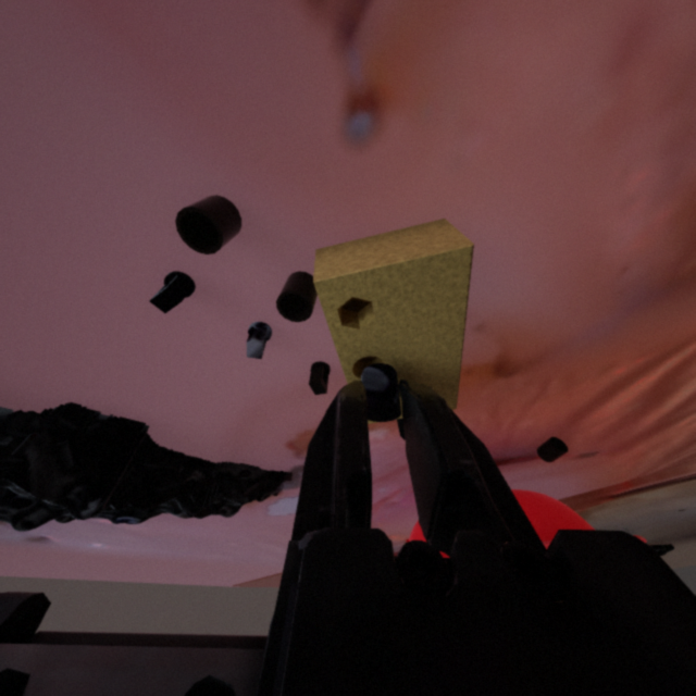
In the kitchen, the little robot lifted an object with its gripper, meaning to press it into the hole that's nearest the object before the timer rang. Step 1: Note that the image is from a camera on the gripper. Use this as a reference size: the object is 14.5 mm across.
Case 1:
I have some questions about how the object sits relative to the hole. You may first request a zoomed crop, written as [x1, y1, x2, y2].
[330, 310, 460, 440]
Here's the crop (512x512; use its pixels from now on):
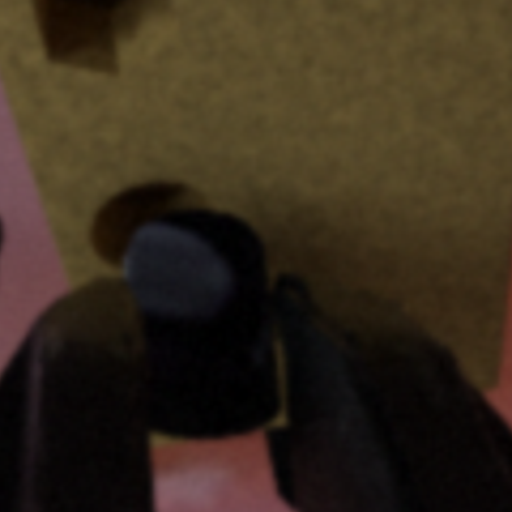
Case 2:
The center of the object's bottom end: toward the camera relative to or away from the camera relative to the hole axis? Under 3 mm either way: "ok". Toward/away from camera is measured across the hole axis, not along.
toward
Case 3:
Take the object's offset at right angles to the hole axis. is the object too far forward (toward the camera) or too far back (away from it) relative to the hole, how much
too far forward, 5.1 mm
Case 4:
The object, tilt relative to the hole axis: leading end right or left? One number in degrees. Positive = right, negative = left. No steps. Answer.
+6
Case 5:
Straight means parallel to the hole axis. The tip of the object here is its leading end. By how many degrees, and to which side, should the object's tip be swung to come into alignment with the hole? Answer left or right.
6 degrees, left
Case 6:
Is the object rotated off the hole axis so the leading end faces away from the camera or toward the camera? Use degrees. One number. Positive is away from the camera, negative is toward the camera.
-8
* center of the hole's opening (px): [156, 230]
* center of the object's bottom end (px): [194, 233]
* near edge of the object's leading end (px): [187, 197]
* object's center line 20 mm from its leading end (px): [204, 408]
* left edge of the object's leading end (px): [132, 238]
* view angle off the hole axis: 47°
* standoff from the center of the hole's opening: 0.64 cm
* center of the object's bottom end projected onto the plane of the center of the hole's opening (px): [185, 192]
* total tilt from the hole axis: 11°
